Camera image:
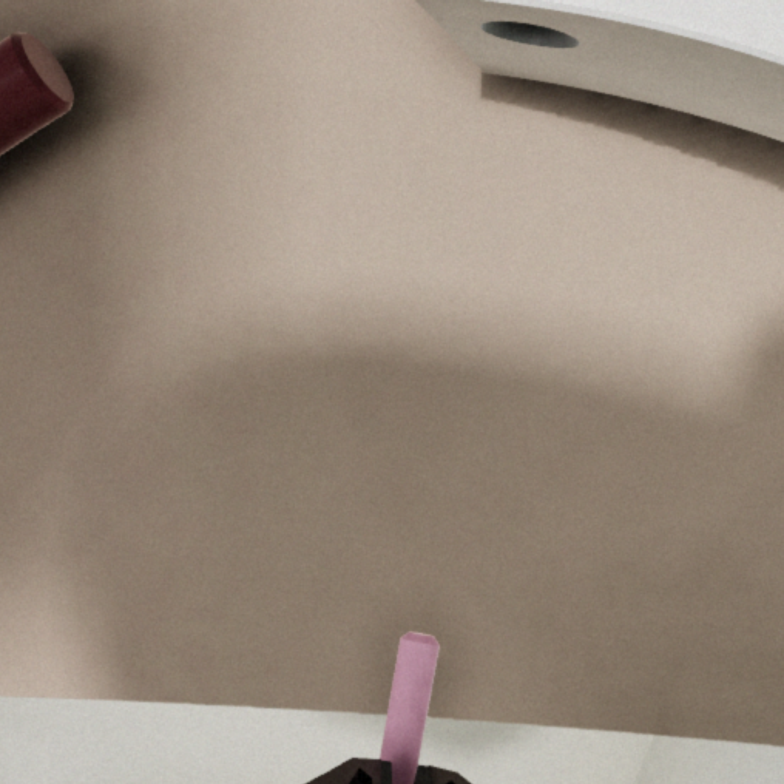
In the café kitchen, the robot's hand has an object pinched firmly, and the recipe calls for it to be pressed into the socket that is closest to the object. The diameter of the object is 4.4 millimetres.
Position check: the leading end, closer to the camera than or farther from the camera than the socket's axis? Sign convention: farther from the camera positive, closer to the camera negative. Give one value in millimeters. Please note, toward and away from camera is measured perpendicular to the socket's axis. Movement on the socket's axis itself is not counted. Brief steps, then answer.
Leading end at (421,634), socket at (530,34)
Gap along the axis ≈ 62.4 mm
Pushed straight in, it lands at (524,35)
Its miss has a component of 1.4 px farther from the camera
Scale that way ≈ 2.4 px/mm
Offset = 1.4 / 2.4 = 0.6 mm
So: 0.6
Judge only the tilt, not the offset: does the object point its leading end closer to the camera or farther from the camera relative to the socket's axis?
farther
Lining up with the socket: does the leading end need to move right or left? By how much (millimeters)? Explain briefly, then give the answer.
Leading end at (421,634), socket at (530,34)
Gap along the axis ≈ 62.4 mm
Pushed straight in, it lands at (524,35)
Its miss has a component of 5.0 px left
Scale that way ≈ 12.0 px/mm
Offset = 5.0 / 12.0 = 0.4 mm
So: 0.4 mm right
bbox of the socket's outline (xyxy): [480, 21, 579, 48]
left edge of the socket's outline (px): (480,26)
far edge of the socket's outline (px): (528,44)
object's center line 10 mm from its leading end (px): (405,722)
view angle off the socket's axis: 76°
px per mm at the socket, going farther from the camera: 2.4
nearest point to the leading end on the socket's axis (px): (424,637)
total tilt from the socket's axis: 26°
